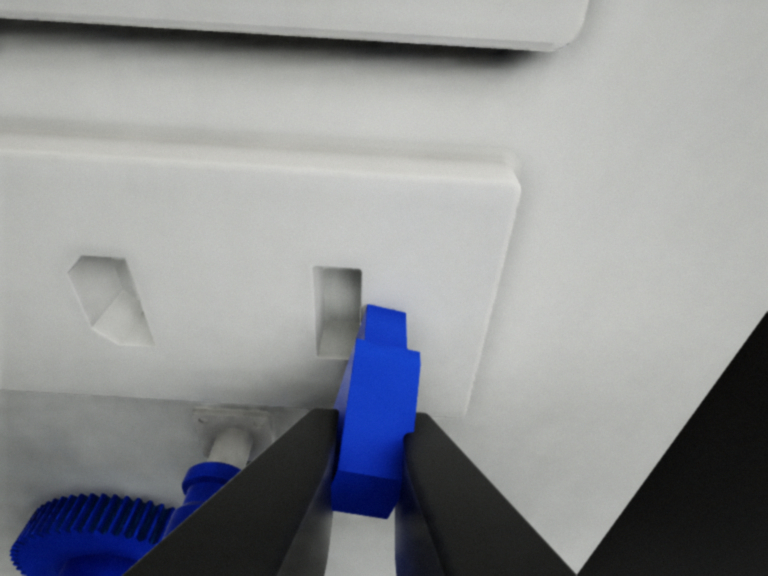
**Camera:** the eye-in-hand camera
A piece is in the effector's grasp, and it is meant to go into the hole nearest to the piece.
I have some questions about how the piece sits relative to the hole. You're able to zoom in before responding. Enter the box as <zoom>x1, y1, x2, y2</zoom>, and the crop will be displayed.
<zoom>190, 206, 560, 576</zoom>
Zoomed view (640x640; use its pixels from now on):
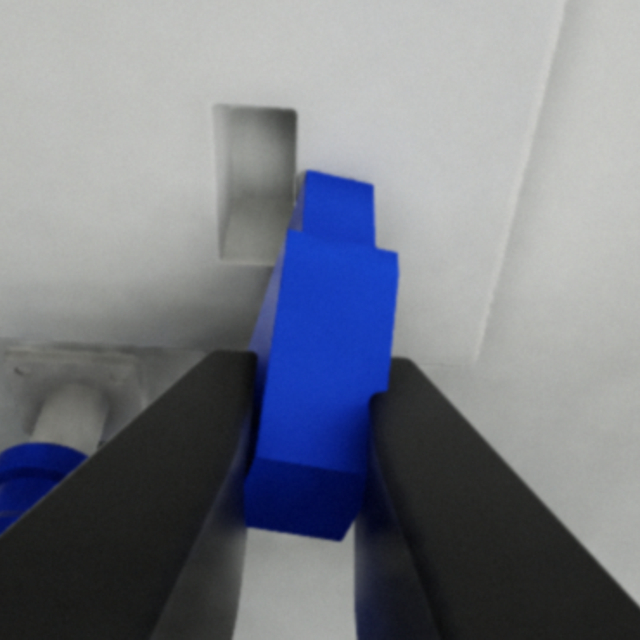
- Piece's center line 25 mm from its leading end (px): (301, 487)

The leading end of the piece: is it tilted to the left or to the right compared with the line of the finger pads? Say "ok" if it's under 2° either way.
ok
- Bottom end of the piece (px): (315, 245)
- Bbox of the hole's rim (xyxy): [210, 104, 297, 267]

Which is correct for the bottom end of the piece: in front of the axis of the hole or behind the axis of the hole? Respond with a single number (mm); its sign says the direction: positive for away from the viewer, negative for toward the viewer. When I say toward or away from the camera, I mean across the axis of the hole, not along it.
+5.4
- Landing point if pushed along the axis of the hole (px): (315, 242)
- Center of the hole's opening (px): (255, 192)
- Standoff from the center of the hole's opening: 0.5 mm
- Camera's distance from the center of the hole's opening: 7.5 cm

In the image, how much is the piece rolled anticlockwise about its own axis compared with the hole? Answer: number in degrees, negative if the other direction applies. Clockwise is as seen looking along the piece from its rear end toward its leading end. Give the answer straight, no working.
-13

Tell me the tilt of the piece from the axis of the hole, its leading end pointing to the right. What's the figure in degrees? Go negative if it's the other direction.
-1

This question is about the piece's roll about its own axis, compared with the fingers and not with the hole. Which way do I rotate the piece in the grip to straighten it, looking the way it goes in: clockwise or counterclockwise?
counterclockwise

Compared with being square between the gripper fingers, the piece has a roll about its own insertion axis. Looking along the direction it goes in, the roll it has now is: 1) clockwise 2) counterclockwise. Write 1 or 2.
1
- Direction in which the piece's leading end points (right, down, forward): [0.02, -0.61, 0.80]

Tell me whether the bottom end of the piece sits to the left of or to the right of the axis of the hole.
Right

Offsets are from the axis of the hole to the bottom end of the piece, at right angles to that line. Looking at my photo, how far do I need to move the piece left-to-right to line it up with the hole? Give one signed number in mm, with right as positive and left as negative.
-6.4 mm
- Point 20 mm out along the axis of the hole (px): (222, 368)
